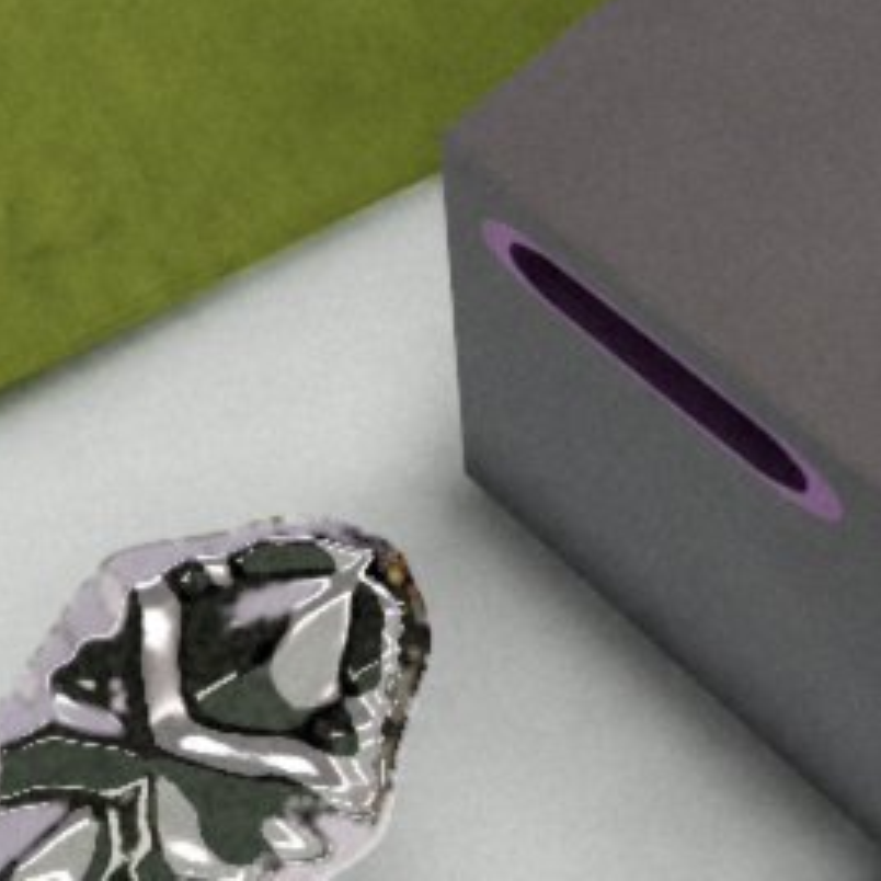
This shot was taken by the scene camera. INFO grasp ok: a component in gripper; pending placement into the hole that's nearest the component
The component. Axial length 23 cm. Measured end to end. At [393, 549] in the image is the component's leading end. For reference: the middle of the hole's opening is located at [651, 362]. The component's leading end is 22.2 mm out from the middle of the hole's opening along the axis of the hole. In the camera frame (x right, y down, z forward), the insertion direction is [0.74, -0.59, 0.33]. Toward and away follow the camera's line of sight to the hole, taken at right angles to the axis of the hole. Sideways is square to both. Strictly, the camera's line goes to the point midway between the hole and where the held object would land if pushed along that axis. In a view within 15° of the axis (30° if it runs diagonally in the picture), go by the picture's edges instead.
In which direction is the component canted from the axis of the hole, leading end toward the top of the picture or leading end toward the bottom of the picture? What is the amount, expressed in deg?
1° up
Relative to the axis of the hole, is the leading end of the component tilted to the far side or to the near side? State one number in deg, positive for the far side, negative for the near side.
-1
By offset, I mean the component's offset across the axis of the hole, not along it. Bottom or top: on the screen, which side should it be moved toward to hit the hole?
bottom
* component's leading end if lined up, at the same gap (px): [416, 574]
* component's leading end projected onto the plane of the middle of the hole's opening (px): [627, 340]
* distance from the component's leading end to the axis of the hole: 0.22 cm
